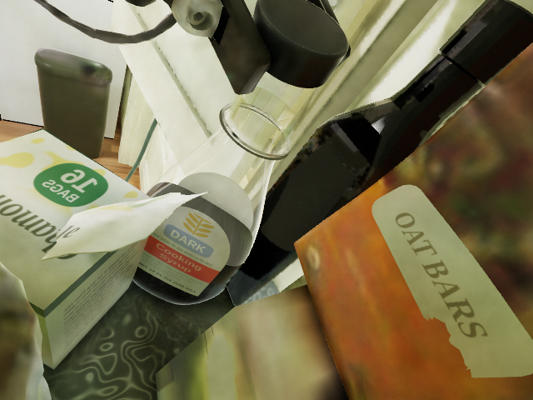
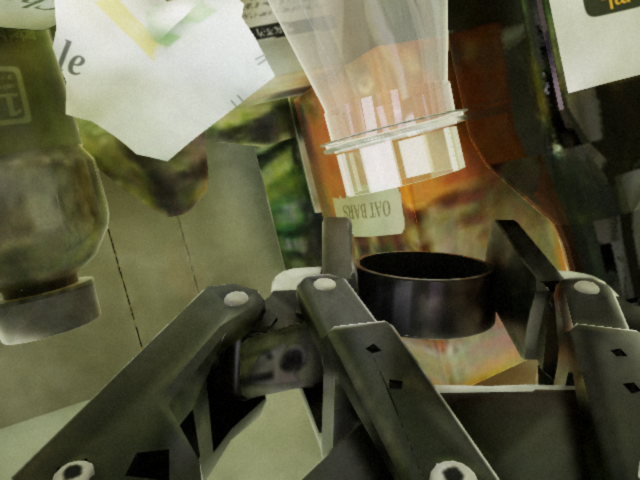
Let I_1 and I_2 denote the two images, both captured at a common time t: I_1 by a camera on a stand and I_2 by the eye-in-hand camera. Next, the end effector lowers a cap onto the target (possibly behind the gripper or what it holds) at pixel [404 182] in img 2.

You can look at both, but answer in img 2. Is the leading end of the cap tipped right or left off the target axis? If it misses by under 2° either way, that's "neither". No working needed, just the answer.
right
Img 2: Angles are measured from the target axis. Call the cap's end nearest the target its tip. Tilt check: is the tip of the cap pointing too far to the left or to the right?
right
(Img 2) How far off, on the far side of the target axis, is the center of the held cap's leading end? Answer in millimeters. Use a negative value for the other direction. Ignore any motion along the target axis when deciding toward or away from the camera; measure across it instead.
-5.1
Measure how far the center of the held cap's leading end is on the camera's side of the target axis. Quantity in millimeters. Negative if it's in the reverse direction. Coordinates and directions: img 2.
5.1
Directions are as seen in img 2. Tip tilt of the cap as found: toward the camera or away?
As found, the tip is tilted 2° toward the camera.
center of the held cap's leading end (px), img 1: (289, 57)
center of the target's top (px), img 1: (270, 107)
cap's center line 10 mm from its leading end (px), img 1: (299, 35)
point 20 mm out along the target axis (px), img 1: (294, 70)
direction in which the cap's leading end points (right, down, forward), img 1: [-0.36, 0.47, 0.81]
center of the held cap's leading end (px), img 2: (423, 262)
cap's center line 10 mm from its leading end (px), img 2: (422, 298)
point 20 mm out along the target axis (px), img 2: (420, 251)
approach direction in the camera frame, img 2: [-0.24, -0.97, -0.11]
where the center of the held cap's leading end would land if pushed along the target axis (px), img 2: (405, 183)
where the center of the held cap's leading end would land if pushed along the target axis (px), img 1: (264, 100)
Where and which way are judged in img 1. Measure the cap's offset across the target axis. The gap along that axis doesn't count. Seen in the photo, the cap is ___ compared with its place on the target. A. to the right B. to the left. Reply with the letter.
B
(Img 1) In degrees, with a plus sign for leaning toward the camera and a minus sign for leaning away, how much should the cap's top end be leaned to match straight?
-13°
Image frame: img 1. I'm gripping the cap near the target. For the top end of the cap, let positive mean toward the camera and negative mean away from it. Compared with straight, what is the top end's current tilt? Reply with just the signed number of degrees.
13
